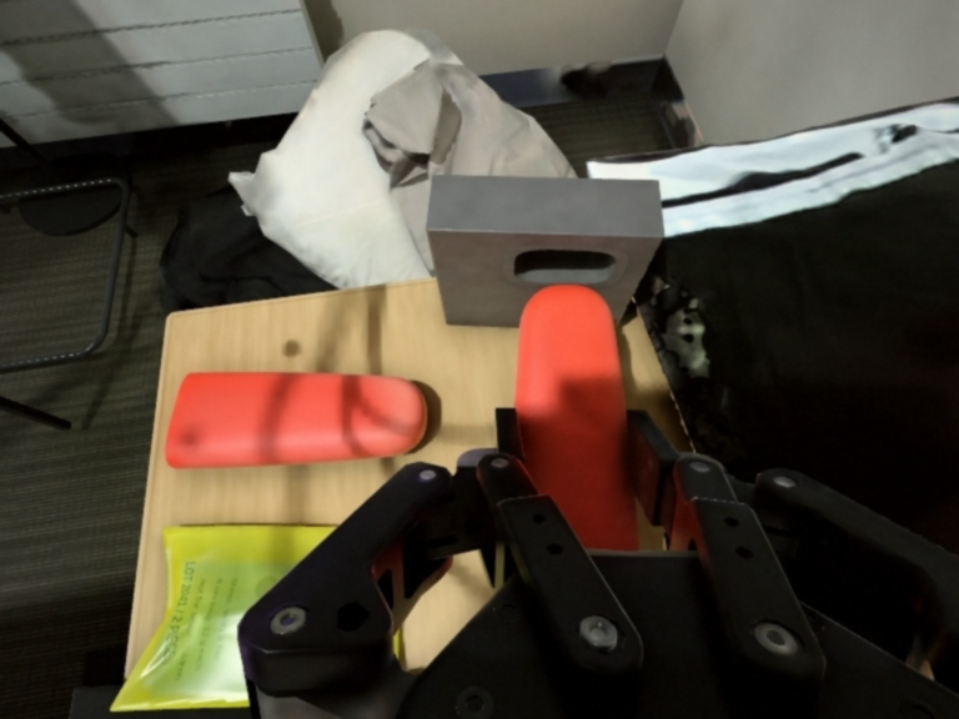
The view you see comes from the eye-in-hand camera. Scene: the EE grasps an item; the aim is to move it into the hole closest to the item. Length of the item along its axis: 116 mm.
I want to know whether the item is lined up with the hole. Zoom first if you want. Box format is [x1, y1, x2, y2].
[380, 120, 770, 510]
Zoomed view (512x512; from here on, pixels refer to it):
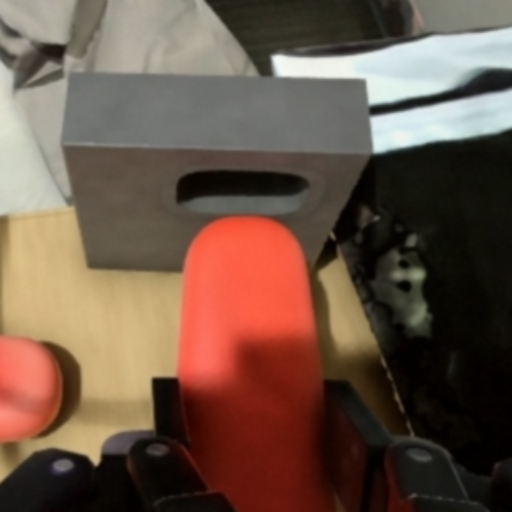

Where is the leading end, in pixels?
(241, 222)

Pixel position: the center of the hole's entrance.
(241, 193)

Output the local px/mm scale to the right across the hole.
3.4

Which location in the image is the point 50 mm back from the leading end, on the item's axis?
(247, 393)

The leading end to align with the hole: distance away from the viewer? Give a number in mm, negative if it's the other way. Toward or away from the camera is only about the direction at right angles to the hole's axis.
-1.7

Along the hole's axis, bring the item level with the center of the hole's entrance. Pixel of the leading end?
(241, 197)

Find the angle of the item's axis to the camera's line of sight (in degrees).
67°

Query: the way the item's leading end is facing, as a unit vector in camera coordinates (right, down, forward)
[0.01, -0.97, 0.25]

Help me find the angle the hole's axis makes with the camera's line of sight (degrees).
56°

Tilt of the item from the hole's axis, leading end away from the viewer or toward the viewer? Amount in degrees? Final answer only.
toward, 8°

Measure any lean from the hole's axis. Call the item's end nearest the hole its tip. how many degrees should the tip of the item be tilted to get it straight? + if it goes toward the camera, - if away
-8°

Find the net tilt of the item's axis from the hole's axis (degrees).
9°
